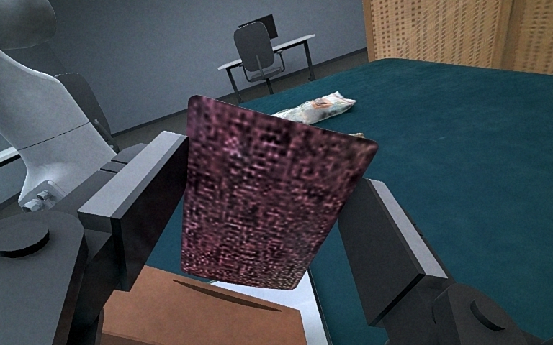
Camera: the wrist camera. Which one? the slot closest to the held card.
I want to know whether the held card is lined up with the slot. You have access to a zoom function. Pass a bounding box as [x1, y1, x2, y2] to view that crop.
[130, 50, 400, 320]
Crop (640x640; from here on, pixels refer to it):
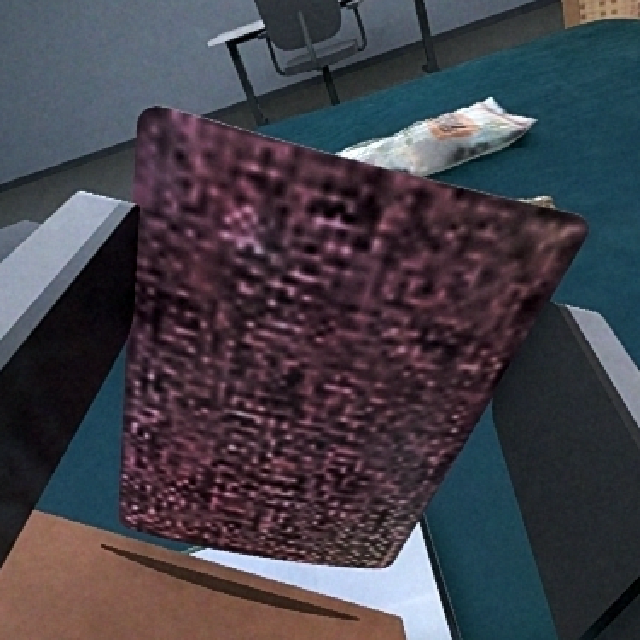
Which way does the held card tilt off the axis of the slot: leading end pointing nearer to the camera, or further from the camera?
Further
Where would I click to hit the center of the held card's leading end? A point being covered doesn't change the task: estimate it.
[257, 552]
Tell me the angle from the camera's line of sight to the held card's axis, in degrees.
29°
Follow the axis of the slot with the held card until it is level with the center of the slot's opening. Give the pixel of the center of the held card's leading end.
[238, 590]
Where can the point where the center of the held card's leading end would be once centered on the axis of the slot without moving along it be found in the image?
[255, 551]
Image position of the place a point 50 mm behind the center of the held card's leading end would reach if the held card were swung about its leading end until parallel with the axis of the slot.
[361, 346]
